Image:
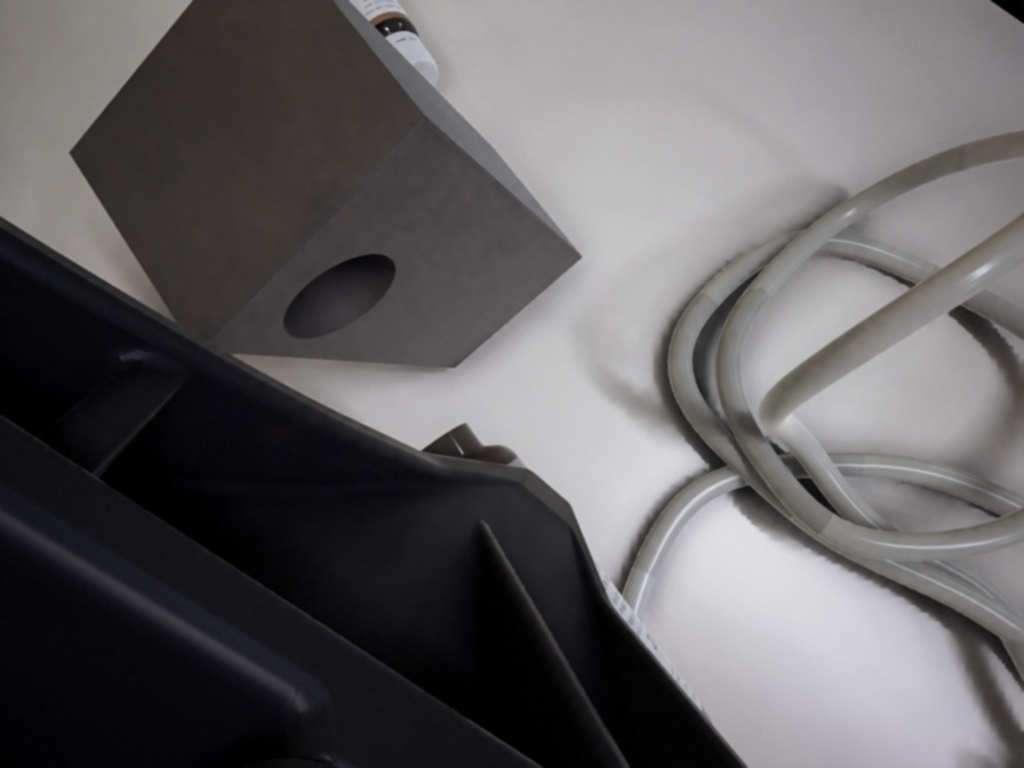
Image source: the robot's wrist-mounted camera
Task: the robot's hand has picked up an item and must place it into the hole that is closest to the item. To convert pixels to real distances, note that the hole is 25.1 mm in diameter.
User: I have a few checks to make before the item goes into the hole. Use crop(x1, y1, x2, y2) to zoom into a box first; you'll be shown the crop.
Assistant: crop(210, 240, 550, 580)
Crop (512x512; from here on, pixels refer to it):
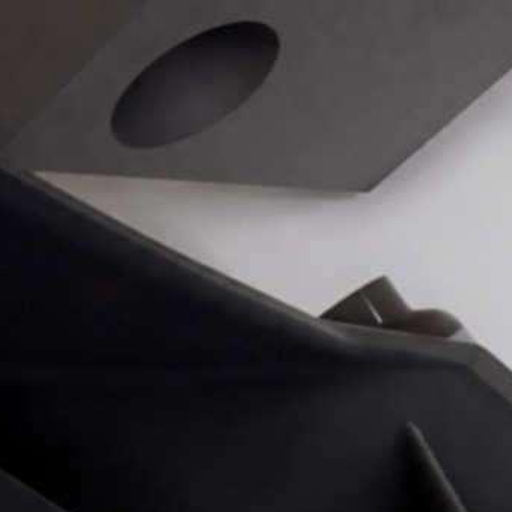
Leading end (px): (333, 314)
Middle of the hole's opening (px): (198, 87)
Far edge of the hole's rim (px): (220, 120)
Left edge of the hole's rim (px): (116, 140)
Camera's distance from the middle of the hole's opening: 13.4 cm
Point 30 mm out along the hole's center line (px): (326, 268)
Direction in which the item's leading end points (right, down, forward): [-0.60, -0.80, 0.11]
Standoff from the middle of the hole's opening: 36 mm
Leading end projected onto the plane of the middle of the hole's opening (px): (178, 93)
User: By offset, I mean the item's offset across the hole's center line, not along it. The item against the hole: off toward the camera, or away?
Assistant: toward the camera
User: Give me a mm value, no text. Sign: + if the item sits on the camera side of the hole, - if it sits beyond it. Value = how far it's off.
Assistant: 2
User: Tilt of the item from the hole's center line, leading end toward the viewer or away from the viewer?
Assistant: Toward
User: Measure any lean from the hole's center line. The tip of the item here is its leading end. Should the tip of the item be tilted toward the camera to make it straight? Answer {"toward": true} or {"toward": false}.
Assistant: {"toward": false}
